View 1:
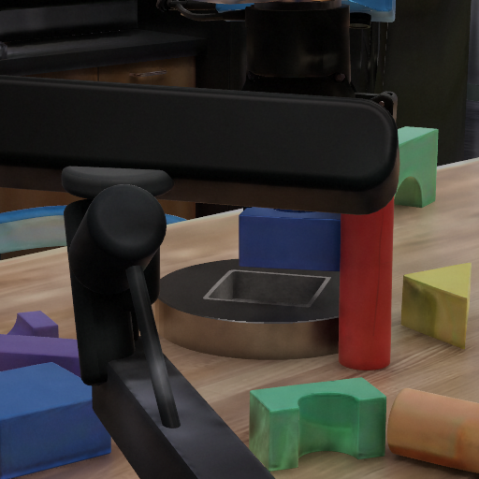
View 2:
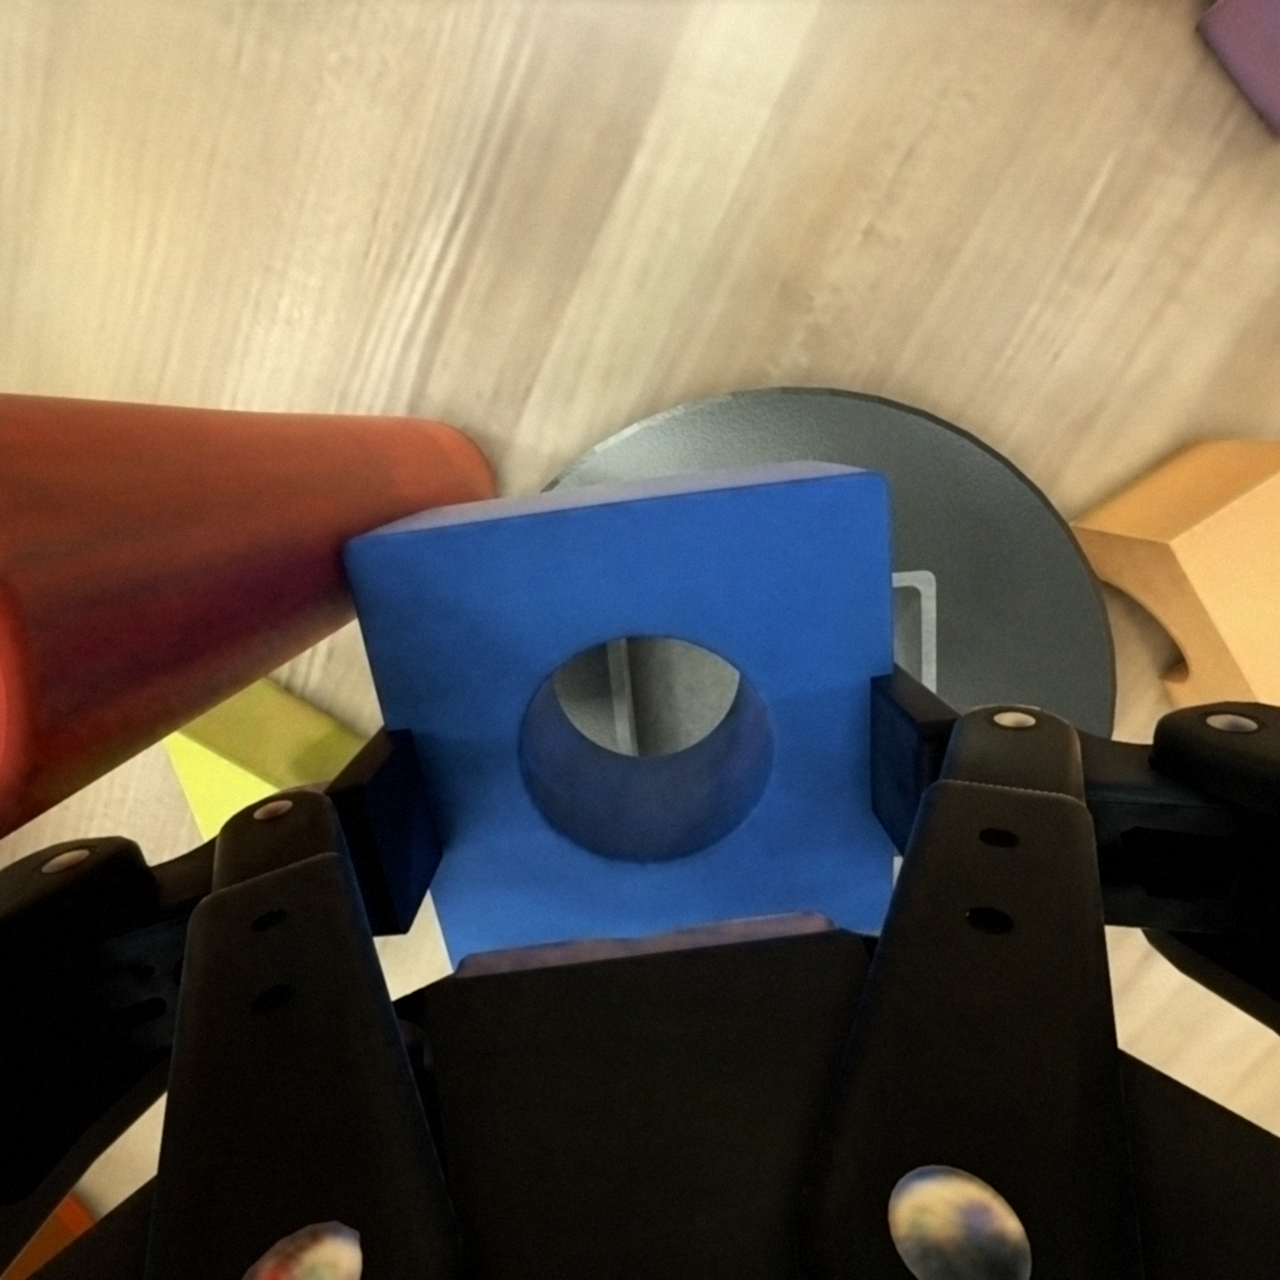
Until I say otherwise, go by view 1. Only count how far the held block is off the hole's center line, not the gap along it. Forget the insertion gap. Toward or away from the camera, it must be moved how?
Away from the camera
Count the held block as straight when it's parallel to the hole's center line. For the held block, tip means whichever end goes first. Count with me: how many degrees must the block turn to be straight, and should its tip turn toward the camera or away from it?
2.6 degrees, away from the camera.
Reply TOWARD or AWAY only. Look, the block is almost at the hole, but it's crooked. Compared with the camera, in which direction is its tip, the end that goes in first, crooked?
TOWARD
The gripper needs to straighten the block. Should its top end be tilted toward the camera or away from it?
toward
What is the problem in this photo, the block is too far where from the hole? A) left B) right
B
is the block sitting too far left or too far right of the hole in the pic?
too far right
